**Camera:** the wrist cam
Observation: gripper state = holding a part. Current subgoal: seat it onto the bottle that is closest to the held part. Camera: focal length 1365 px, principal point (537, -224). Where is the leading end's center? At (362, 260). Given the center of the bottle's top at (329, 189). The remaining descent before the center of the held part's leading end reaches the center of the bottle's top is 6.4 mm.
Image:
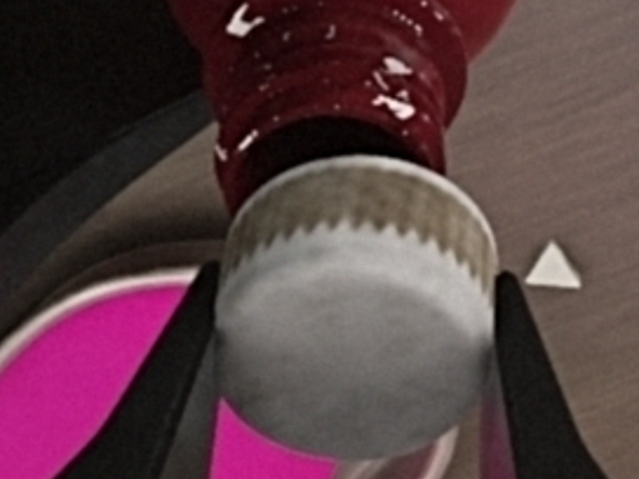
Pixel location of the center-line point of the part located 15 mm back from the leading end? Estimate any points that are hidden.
(349, 368)
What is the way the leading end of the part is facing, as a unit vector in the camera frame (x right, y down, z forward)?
[-0.03, -0.42, 0.91]
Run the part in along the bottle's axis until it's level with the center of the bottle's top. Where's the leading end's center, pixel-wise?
(363, 218)
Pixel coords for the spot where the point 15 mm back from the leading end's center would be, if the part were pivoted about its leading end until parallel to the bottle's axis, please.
(358, 370)
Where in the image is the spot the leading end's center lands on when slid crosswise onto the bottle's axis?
(326, 230)
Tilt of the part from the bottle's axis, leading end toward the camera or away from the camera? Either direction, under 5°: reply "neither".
neither
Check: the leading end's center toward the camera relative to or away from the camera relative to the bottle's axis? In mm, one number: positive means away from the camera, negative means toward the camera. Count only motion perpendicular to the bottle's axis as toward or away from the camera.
4.3
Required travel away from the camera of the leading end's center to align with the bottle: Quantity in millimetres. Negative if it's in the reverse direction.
-4.3
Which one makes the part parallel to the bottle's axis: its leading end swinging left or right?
Left
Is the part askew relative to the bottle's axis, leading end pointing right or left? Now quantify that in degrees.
Right, 3°
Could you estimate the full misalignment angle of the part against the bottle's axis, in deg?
4°
